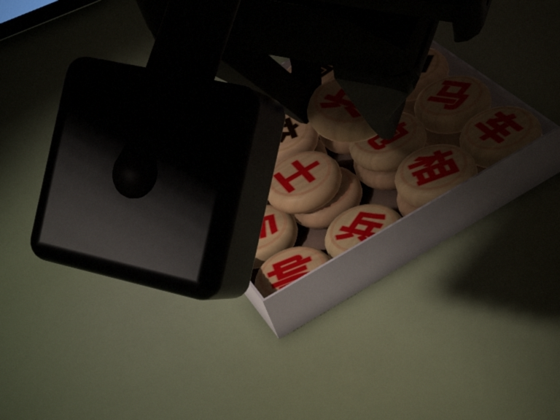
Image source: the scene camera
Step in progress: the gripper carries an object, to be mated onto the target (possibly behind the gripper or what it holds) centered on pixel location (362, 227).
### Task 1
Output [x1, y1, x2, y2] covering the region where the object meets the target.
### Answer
[200, 70, 480, 350]
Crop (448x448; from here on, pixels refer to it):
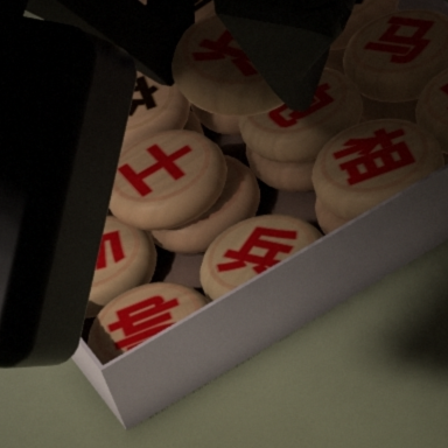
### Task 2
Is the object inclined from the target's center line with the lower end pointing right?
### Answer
no
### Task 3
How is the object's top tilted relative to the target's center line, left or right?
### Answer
right
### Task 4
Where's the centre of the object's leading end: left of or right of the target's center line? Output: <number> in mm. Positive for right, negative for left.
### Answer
7.0
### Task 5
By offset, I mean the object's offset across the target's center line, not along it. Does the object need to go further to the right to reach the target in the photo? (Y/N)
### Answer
N
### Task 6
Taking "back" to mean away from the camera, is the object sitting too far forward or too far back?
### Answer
too far back
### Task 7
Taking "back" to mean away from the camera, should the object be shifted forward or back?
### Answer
forward
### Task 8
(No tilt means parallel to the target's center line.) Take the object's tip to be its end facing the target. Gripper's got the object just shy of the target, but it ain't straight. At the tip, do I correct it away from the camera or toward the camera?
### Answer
Toward
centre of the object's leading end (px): [241, 78]
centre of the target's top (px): [260, 252]
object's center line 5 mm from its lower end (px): [240, 58]
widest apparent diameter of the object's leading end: 129 px
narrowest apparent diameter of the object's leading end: 84 px
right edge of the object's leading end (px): [304, 67]
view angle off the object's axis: 49°
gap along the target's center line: 33.7 mm
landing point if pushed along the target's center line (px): [280, 204]
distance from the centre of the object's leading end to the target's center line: 14.2 mm
